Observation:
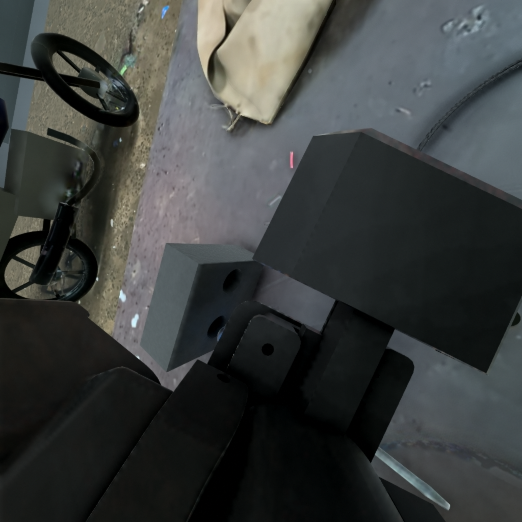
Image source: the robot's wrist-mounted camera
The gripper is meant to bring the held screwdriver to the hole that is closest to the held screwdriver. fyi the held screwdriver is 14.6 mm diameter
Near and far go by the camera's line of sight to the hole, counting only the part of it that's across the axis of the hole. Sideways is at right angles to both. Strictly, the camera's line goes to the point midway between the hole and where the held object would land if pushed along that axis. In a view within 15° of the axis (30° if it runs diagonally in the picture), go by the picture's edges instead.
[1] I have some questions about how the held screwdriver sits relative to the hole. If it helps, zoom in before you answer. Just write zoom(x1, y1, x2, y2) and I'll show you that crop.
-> zoom(170, 280, 270, 380)
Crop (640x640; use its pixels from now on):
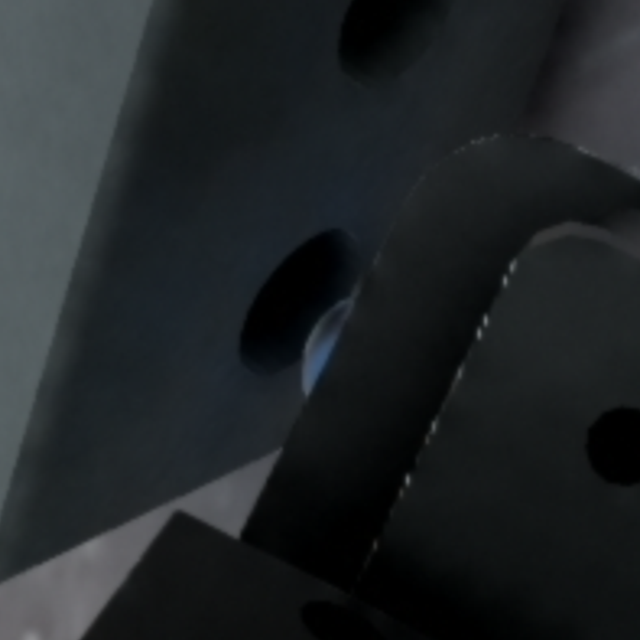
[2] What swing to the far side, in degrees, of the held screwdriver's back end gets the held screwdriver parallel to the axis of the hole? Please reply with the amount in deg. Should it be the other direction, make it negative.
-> +4
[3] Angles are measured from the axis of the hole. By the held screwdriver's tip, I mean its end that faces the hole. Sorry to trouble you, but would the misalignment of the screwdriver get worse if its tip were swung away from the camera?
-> Yes
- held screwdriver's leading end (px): [332, 331]
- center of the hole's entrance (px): [302, 302]
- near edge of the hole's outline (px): [269, 276]
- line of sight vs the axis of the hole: 61 degrees
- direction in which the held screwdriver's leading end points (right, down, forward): [-0.75, -0.39, 0.53]
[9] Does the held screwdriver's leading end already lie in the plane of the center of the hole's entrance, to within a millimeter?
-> no
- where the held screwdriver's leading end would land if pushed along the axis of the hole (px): [299, 306]
